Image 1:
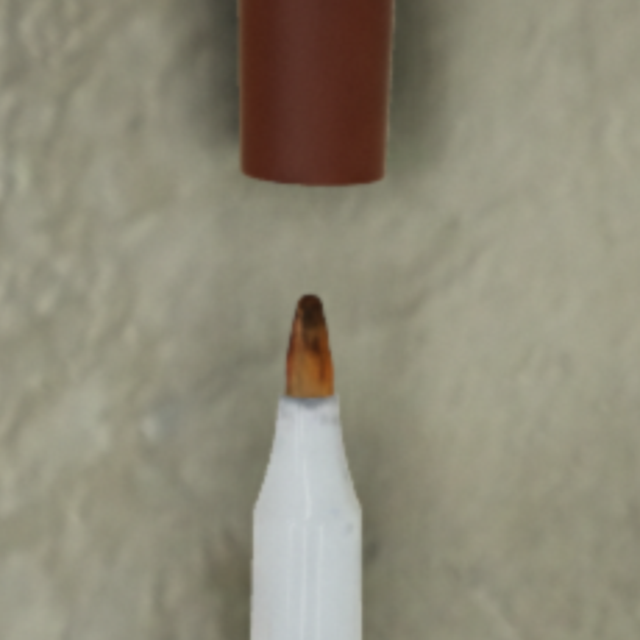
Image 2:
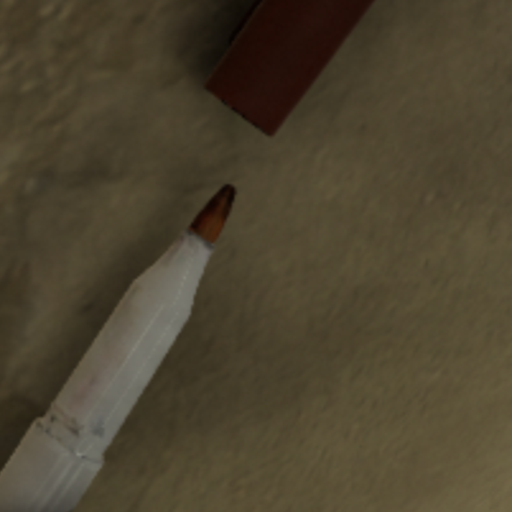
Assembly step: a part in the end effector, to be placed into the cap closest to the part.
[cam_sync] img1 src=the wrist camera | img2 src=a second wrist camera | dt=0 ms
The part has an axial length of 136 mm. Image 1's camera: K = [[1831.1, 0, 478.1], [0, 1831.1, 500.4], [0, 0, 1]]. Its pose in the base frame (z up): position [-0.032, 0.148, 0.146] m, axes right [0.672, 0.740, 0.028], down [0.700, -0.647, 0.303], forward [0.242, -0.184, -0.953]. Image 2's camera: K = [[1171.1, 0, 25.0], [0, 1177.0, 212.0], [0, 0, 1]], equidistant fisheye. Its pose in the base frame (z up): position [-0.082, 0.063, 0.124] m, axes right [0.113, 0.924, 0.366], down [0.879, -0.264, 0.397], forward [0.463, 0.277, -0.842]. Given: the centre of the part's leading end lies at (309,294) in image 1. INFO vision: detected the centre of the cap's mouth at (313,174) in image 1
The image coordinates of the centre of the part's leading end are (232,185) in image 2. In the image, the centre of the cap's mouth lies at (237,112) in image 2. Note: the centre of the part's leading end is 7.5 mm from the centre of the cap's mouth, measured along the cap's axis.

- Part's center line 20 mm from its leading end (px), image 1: (307,563)
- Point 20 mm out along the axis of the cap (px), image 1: (307,431)
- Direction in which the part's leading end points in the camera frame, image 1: [0.03, -0.97, -0.22]
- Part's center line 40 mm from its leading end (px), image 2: (54,463)
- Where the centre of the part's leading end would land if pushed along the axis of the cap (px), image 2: (269,135)
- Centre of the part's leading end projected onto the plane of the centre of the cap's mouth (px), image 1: (311,190)
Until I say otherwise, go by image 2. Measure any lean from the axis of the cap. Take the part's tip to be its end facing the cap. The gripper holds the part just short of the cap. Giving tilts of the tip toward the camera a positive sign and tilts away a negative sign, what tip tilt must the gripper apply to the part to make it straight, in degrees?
+4°
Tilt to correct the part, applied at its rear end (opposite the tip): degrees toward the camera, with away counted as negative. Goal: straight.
-4°
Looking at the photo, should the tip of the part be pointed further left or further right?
It should be pointed further right.
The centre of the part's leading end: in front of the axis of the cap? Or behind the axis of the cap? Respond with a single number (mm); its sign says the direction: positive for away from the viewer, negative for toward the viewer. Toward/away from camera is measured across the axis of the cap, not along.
-5.5
